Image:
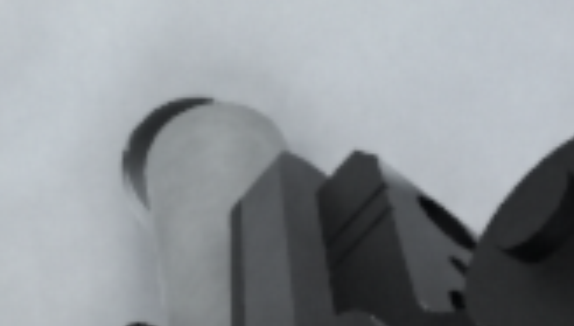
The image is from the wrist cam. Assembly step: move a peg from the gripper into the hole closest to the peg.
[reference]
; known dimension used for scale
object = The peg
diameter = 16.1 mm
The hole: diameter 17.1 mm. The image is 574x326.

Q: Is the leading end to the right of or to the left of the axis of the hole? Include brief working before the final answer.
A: Leading end at (217, 166), hole at (196, 172)
Gap along the axis ≈ 7.8 mm
Pushed straight in, it lands at (218, 154)
Its miss has a component of 22.6 px to the right
Scale that way ≈ 8.59 px/mm
Offset = 22.6 / 8.59 = 2.6 mm
Answer: right

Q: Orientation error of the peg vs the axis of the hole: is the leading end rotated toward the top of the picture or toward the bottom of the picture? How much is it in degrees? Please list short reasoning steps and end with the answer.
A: Leading end at (217, 166)
10 mm back along its center line: (228, 212)
If it were straight, that would be at (216, 184)
The difference has a component of 29.2 px toward the bottom of the picture
At about 9.47 px/mm, that's 29.2 / 9.47 = 3.1 mm
Its rear end leans asin(3.1 / 10) = 18° that way, so its leading end points toward the top of the picture
Answer: up, 18°

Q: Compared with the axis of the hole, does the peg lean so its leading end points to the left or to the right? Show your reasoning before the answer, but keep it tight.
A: Leading end at (217, 166)
10 mm back along its center line: (228, 212)
If it were straight, that would be at (216, 184)
The difference has a component of 11.9 px to the right
At about 9.65 px/mm, that's 11.9 / 9.65 = 1.2 mm
Its rear end leans asin(1.2 / 10) = 7° that way, so its leading end points to the left
Answer: left

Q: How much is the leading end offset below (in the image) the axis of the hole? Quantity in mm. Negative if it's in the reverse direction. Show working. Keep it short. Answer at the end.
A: Leading end at (217, 166), hole at (196, 172)
Gap along the axis ≈ 7.8 mm
Pushed straight in, it lands at (218, 154)
Its miss has a component of 18.7 px toward the top of the picture
Scale that way ≈ 8.49 px/mm
Offset = 18.7 / 8.49 = 2.2 mm
Answer: -2.2
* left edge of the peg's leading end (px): (144, 170)
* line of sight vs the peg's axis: 29°
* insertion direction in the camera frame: [0.01, -0.26, 0.96]
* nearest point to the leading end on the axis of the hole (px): (194, 186)
